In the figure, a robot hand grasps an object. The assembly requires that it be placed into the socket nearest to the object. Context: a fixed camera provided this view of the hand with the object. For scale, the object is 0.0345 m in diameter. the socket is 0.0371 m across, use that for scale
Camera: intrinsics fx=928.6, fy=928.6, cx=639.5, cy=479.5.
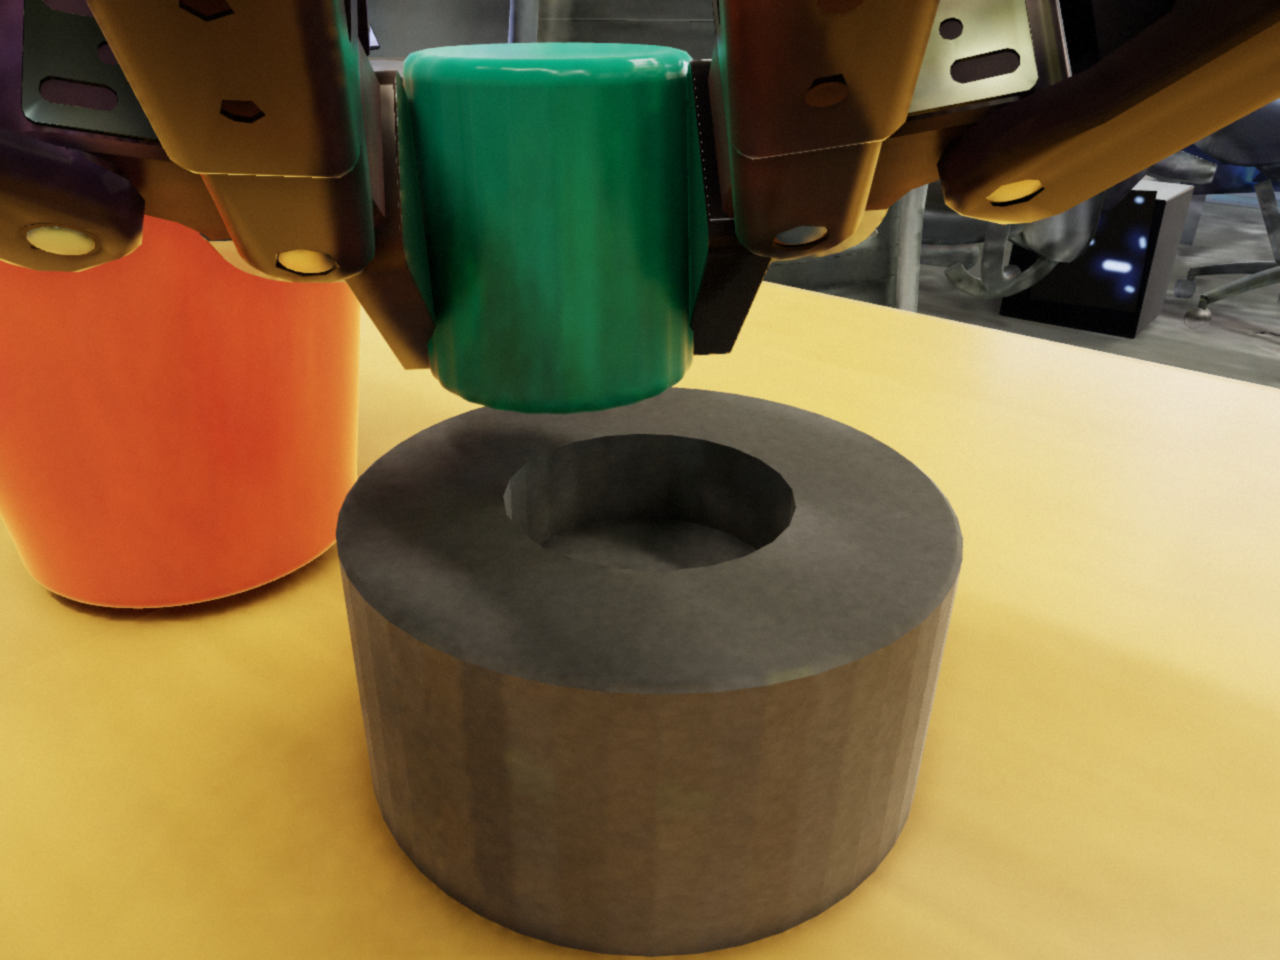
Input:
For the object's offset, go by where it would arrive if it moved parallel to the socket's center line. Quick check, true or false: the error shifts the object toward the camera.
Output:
False
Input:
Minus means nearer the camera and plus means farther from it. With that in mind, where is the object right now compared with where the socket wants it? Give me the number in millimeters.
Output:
+11.4 mm
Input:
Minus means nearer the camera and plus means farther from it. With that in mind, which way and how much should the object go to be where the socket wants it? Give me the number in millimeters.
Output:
-11.4 mm
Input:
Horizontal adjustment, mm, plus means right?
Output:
11.3 mm
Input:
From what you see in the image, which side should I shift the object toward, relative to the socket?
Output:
The right
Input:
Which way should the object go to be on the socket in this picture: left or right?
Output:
right
